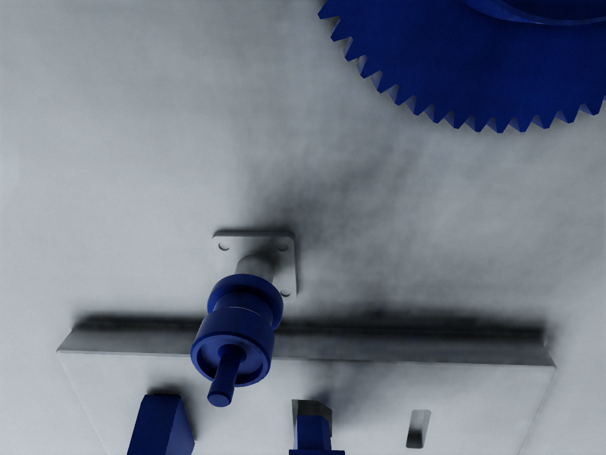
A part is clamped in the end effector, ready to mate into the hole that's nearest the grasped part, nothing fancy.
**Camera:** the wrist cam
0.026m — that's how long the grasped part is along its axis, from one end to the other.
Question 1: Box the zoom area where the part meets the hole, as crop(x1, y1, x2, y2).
crop(260, 355, 360, 455)
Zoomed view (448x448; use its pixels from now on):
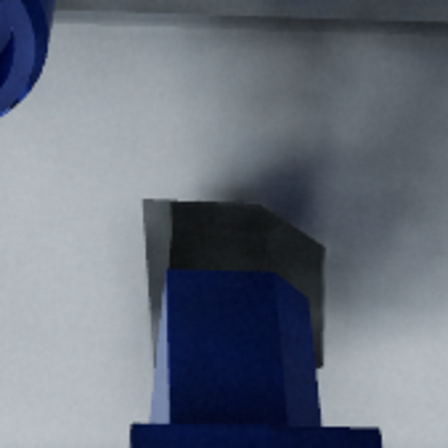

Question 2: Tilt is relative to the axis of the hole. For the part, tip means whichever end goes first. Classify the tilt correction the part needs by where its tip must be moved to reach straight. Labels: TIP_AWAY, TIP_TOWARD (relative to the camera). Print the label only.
TIP_TOWARD

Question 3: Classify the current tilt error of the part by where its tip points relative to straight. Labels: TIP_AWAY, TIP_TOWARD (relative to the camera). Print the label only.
TIP_AWAY

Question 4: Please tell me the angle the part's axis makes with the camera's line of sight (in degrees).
55°

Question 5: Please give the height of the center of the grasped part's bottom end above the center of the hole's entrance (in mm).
3.7 mm

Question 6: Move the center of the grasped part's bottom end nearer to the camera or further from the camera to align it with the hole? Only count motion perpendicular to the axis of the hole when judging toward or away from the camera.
nearer

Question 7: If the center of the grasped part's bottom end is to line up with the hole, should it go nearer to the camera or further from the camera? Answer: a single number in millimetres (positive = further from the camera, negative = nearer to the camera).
-0.6

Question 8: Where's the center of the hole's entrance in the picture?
[229, 304]

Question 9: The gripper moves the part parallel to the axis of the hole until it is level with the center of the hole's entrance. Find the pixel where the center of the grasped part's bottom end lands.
[228, 310]

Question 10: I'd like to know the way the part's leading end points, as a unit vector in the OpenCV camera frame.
[-0.03, -0.43, 0.90]

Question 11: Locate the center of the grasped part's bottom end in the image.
[225, 372]

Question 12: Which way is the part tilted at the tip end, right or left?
Left

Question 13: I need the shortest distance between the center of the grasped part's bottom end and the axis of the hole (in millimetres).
0.6 mm
